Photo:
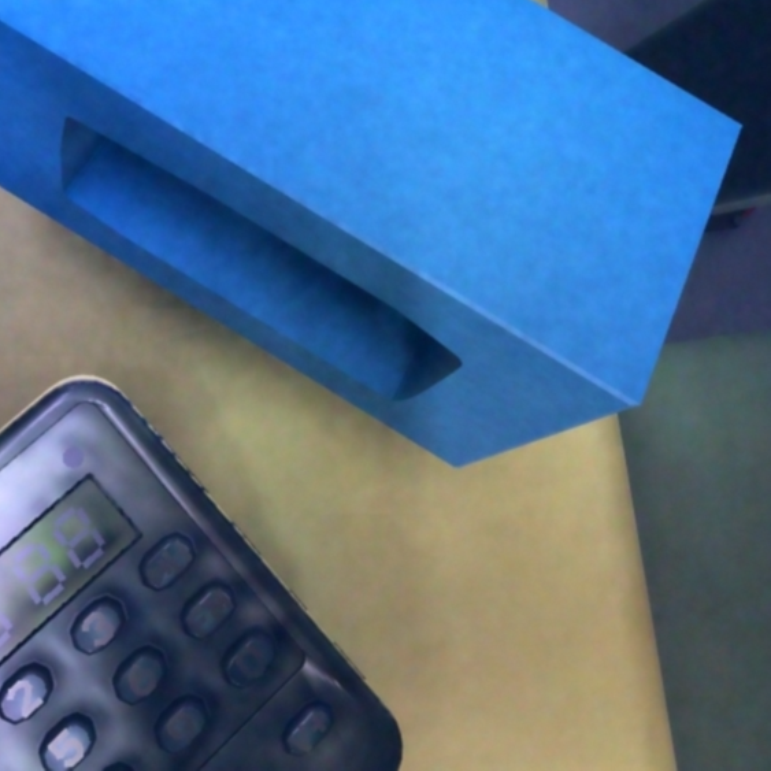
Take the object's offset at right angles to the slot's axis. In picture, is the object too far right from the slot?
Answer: Yes
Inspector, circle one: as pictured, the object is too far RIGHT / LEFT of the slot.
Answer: Right
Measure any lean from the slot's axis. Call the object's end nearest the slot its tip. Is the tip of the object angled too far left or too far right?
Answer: Too far right
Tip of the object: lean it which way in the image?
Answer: Left
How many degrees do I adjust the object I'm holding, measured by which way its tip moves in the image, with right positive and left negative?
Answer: -18°
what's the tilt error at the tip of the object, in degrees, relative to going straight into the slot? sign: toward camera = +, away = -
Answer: +10°
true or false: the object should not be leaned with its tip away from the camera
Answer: false
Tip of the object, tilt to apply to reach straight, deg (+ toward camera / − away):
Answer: -10°
